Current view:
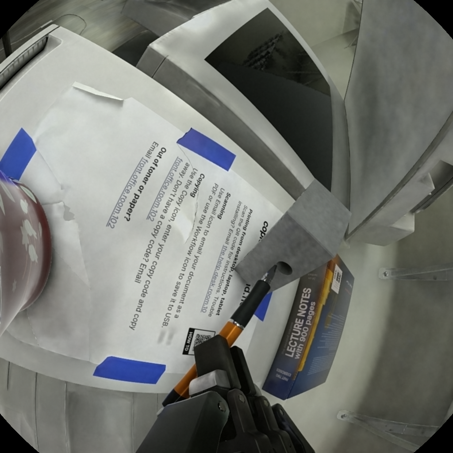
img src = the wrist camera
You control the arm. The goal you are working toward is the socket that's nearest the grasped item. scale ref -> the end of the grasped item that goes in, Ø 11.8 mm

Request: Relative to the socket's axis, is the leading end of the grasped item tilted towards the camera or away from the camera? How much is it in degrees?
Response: 7.5° towards
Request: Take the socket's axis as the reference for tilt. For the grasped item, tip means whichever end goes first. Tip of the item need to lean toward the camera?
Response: No
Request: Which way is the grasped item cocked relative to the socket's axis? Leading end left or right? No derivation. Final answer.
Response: Left
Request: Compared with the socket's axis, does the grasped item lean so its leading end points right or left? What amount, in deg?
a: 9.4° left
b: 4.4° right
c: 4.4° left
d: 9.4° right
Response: c
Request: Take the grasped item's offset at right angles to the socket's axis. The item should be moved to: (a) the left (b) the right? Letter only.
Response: b
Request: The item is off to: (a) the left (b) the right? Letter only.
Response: a
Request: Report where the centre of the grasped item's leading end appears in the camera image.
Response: [275, 265]
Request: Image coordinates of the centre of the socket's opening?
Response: [284, 268]
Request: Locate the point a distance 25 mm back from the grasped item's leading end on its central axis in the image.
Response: [259, 291]
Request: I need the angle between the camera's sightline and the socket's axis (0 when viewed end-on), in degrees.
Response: 54.0
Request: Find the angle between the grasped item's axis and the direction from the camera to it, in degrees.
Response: 62.2
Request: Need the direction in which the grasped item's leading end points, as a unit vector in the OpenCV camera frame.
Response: [0.58, -0.66, 0.48]
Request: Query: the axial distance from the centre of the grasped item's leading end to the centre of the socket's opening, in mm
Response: 2.3
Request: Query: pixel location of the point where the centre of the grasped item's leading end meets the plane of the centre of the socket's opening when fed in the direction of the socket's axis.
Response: [277, 263]
